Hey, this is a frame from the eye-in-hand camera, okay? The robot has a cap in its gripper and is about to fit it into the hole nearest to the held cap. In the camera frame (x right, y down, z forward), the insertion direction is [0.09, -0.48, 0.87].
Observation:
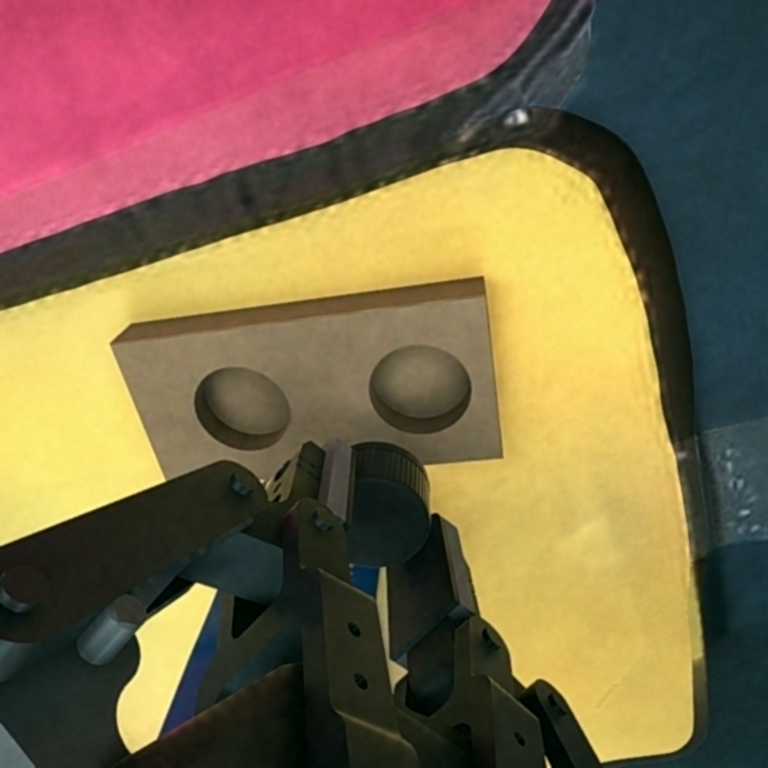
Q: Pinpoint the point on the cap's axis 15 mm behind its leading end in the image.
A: (372, 520)

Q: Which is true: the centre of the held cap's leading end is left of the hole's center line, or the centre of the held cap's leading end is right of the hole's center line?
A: Left

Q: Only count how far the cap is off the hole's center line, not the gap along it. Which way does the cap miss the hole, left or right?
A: left

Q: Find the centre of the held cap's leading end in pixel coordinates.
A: (376, 486)

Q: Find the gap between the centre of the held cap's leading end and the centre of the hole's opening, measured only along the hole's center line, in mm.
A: 32.6 mm

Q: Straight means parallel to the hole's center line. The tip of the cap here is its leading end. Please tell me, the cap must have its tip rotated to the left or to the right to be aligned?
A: To the right.

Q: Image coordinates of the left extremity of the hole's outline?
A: (368, 384)

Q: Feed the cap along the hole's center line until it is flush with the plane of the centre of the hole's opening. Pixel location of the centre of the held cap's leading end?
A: (386, 424)

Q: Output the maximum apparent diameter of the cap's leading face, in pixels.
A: 107 px

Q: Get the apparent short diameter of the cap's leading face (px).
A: 88 px

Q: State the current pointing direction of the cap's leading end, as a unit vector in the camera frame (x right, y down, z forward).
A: [0.05, -0.44, 0.90]

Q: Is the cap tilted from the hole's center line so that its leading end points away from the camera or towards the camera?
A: Away

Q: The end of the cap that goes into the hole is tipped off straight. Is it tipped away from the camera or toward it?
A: away

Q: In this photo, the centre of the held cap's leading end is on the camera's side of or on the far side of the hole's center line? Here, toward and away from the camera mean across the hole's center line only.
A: Far side
